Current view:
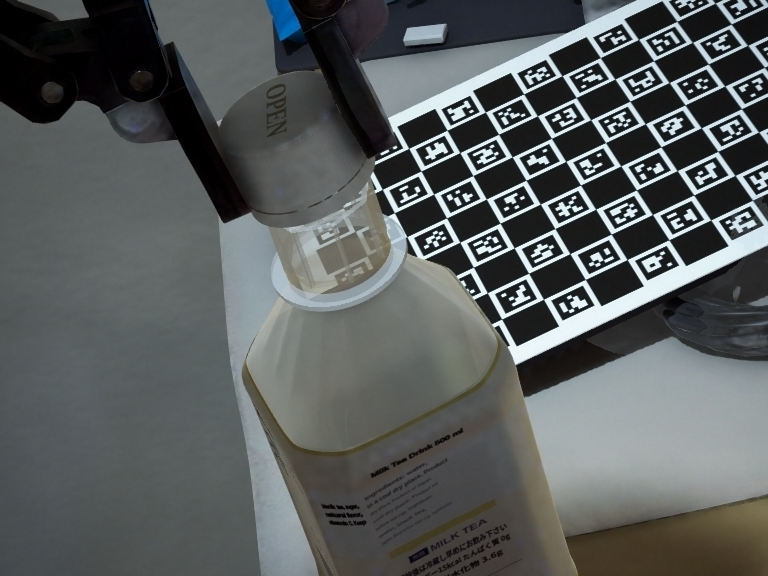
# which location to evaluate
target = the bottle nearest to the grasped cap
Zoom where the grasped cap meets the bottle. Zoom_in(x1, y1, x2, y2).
zoom_in(210, 60, 430, 280)
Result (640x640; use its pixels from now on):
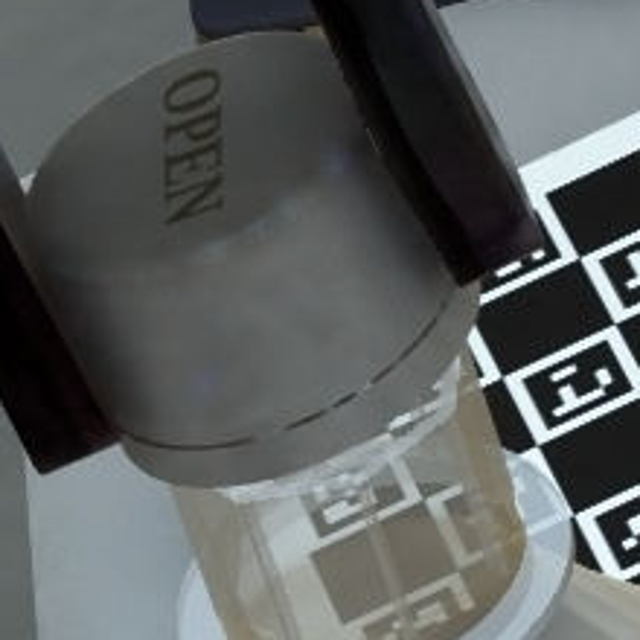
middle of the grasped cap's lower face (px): x=298, y=356
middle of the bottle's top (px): x=309, y=393
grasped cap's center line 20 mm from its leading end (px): x=197, y=158
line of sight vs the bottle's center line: 52°
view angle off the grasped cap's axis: 58°
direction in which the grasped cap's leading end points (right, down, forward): [0.37, 0.74, 0.56]
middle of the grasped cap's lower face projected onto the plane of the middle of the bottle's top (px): x=310, y=391
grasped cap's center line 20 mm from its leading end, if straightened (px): x=231, y=161
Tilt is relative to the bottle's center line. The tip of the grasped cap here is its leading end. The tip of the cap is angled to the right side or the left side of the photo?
It is angled to the right side.
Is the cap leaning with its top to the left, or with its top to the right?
Top to the left
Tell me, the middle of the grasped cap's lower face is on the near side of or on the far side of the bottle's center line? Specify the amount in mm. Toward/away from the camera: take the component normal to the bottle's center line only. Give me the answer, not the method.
far side, 0.3 mm
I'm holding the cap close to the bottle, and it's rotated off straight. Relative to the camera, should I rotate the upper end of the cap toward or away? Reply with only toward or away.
toward
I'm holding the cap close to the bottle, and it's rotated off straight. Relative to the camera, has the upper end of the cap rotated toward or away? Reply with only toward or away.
away
